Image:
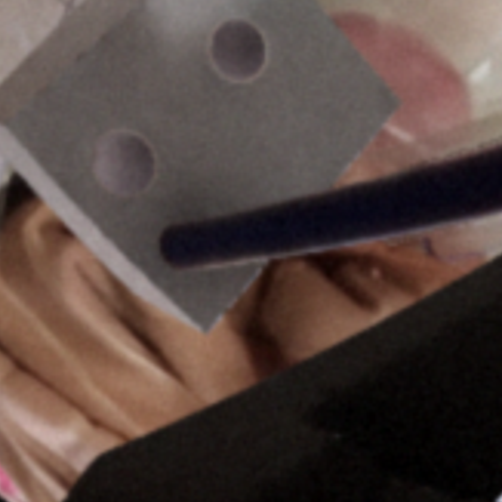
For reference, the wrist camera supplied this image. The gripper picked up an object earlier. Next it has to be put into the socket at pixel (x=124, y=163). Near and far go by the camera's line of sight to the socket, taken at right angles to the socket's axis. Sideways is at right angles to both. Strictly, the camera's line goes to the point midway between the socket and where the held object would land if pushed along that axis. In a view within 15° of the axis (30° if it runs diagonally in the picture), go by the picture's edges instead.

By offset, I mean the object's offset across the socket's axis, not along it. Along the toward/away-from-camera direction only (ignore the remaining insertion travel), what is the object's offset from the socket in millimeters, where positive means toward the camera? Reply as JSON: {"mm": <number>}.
{"mm": -11.3}

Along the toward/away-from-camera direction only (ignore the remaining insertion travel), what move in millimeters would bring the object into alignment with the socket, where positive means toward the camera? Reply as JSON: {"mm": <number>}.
{"mm": 11.3}

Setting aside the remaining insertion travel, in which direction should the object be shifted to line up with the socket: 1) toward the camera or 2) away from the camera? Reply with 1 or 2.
1

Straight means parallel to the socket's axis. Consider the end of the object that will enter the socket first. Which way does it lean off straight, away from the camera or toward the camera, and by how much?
Toward the camera, 8.3°

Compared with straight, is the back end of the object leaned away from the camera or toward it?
Away from the camera

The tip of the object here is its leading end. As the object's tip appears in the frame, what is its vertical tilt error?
Tip tilted down

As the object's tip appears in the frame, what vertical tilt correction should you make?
Tip tilted up

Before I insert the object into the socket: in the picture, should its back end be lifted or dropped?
Dropped

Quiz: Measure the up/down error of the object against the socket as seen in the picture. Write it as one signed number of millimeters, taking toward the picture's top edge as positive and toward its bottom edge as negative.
-10.8 mm

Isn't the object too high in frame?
No
